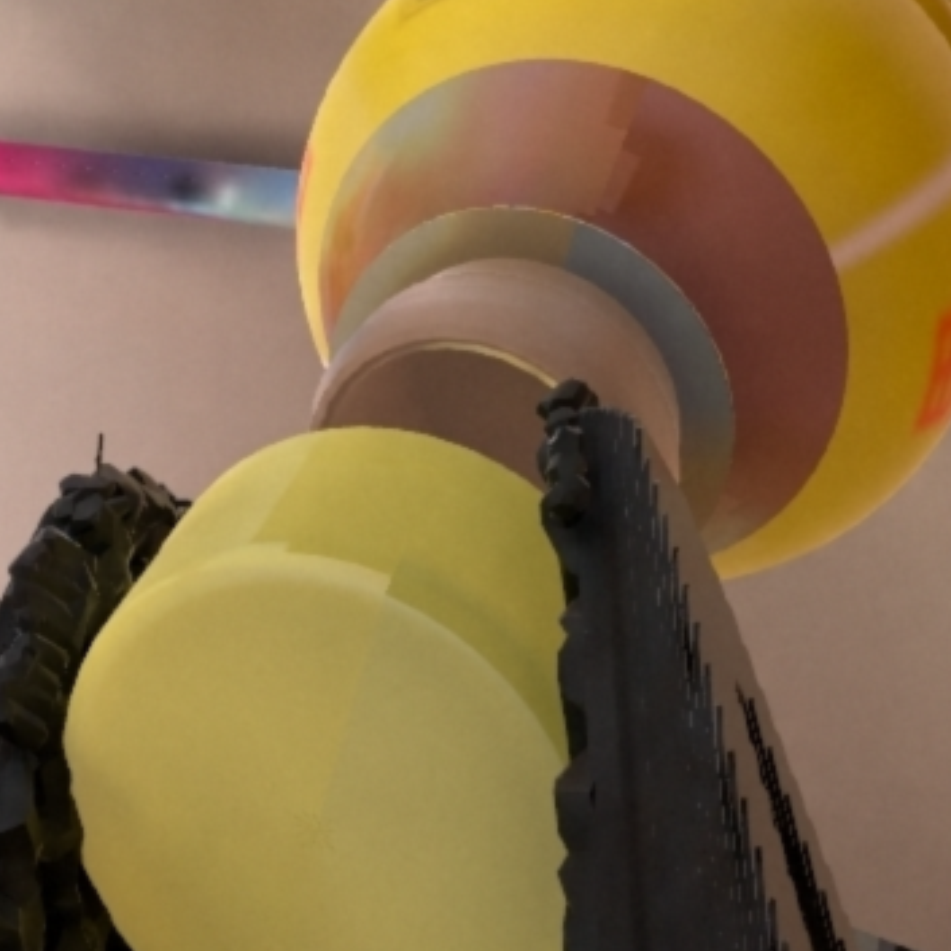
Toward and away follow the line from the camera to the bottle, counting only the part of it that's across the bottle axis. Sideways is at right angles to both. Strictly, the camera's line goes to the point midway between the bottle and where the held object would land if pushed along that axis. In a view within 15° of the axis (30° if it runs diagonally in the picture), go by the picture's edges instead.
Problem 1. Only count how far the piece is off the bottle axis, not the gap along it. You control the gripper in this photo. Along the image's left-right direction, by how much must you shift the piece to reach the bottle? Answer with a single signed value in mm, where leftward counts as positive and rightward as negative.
+2.1 mm

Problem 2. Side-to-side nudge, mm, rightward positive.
-2.1 mm

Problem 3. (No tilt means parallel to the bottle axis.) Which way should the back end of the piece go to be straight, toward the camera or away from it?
Away from the camera, by 4°.

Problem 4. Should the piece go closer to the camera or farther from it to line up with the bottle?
Farther

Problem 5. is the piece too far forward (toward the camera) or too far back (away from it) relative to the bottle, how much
too far forward, 2.5 mm

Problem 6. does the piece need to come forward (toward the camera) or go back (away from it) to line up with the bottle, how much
back, 2.5 mm

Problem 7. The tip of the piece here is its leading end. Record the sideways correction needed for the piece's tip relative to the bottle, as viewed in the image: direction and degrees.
Right, 2°

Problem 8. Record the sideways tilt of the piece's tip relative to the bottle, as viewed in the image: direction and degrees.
Left, 2°
